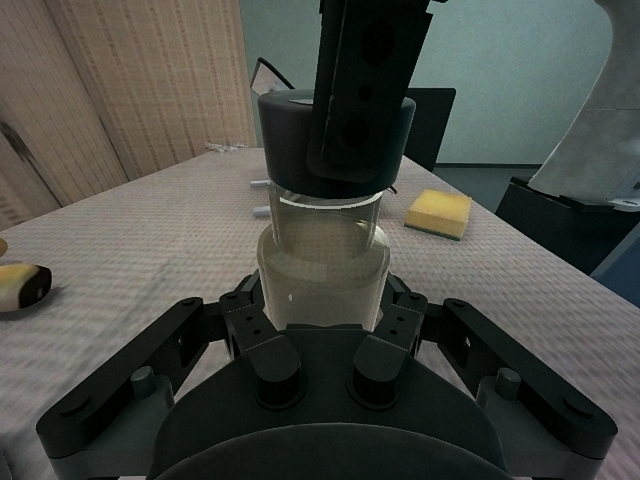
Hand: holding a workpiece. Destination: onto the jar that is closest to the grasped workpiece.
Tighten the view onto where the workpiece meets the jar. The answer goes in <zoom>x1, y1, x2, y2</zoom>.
<zoom>210, 100, 420, 310</zoom>
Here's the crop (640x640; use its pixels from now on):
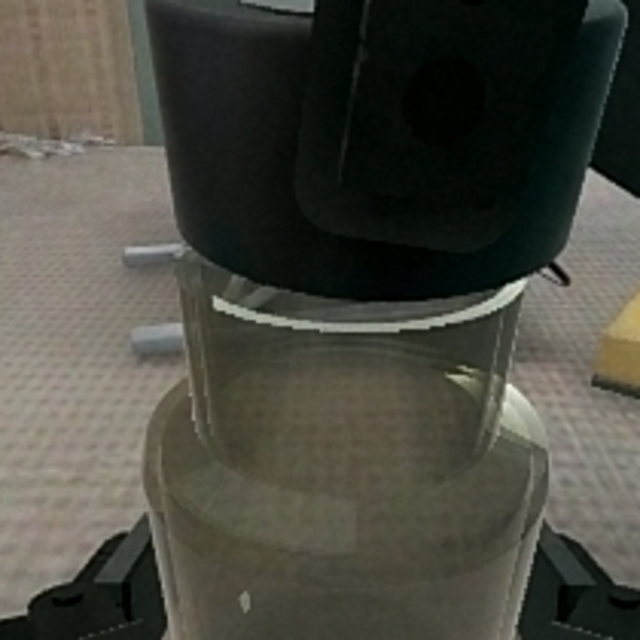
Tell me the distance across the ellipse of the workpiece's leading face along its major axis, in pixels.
394 px
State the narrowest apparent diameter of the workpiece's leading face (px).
158 px
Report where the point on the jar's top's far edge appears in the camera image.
(353, 216)
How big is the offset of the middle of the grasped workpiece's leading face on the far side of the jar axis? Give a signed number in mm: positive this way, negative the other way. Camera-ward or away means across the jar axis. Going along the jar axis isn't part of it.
+1.0
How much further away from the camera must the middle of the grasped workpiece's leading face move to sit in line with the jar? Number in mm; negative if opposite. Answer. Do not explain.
-1.0
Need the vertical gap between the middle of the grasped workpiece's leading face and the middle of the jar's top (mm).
8.3 mm
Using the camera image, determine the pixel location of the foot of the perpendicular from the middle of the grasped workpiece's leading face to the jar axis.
(351, 208)
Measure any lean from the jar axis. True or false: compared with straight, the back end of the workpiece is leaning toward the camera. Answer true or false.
true
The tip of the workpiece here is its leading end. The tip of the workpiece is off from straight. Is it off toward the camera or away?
away
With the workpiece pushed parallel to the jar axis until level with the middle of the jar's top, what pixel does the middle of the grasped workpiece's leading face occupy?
(368, 259)
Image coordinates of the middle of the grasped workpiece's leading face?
(371, 207)
